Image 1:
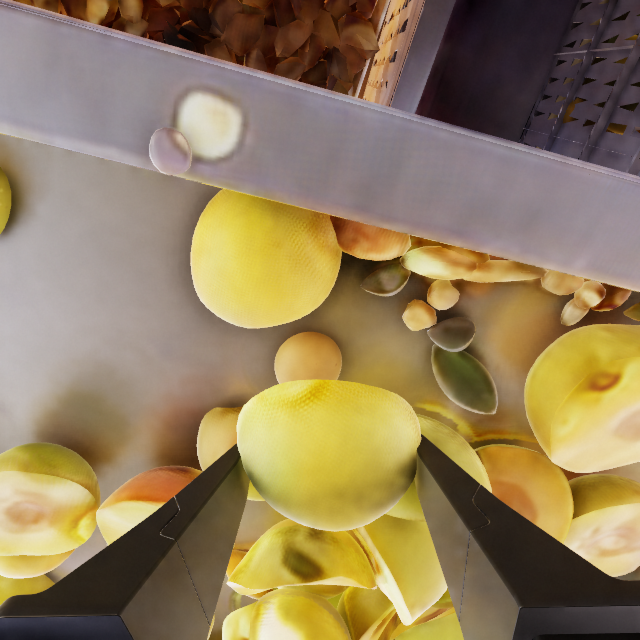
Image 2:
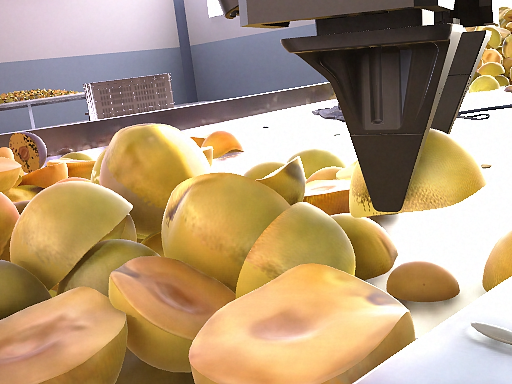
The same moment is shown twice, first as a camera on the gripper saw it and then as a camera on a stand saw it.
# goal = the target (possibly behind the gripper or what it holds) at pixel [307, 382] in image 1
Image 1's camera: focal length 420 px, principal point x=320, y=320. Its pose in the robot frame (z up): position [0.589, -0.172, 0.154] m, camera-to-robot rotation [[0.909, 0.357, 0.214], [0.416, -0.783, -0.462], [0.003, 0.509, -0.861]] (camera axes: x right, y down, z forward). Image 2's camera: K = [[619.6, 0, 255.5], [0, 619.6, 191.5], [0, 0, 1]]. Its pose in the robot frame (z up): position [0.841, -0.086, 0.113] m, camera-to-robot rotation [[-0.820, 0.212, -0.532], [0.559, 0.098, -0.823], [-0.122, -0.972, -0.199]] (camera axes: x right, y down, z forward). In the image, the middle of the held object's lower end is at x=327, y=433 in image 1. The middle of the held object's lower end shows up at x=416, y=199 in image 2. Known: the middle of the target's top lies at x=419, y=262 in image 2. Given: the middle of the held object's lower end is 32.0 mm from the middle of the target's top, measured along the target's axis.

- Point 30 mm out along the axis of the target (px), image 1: x=305, y=435
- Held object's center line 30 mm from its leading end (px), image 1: x=328, y=515
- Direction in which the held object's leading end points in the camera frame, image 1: [0.01, -0.61, 0.79]
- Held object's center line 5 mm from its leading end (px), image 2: x=414, y=188
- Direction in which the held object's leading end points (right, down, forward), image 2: [0.22, 0.97, 0.13]
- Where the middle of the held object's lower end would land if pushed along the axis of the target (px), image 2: x=421, y=268
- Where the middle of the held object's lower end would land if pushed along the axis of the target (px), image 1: x=325, y=377
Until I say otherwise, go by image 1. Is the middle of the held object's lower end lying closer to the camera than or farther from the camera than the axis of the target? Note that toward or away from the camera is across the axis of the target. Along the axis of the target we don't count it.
Closer
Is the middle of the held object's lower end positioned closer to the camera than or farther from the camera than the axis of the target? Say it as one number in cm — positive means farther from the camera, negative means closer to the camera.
-0.3
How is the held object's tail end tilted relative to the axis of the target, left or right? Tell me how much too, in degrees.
0°
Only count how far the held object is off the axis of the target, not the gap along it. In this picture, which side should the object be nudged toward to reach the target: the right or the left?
It should be nudged toward the left.
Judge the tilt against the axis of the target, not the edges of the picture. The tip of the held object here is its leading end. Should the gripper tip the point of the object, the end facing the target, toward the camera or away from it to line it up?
Away from it
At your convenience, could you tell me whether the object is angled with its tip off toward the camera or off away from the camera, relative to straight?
Toward
